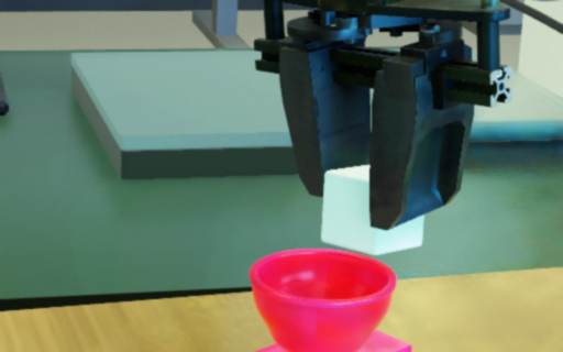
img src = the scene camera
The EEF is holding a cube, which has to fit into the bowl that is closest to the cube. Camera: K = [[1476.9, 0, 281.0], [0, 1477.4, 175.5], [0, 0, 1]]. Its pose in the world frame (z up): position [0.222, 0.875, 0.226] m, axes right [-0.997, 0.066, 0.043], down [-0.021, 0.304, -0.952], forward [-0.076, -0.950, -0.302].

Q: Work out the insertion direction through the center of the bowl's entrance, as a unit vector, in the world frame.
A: [0.00, 0.00, -1.00]

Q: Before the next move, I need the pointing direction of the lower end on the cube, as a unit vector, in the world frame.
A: [0.01, 0.12, -0.99]

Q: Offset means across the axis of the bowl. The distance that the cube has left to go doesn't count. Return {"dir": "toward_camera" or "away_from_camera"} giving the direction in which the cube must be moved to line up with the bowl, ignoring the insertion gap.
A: {"dir": "toward_camera"}

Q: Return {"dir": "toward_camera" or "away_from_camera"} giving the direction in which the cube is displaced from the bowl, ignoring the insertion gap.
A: {"dir": "away_from_camera"}

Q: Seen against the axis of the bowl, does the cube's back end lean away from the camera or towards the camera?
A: Away

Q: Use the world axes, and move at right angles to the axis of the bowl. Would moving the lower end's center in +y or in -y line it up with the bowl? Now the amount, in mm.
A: +y, 0.2 mm

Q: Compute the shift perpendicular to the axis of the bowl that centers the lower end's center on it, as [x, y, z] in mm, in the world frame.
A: [15.0, 0.2, 0.0]

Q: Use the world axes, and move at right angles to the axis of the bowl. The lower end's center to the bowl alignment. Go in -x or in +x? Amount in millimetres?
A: +x, 15.0 mm

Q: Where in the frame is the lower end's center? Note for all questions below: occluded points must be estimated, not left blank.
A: [371, 244]

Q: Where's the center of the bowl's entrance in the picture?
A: [323, 274]

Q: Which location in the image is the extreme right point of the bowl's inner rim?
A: [389, 278]

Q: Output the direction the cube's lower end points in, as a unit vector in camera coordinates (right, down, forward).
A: [-0.05, 0.98, 0.18]

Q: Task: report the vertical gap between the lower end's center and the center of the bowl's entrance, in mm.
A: 10.4 mm

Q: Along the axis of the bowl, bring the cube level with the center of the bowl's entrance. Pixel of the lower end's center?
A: [369, 274]

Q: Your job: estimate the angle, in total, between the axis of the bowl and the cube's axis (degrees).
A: 7°
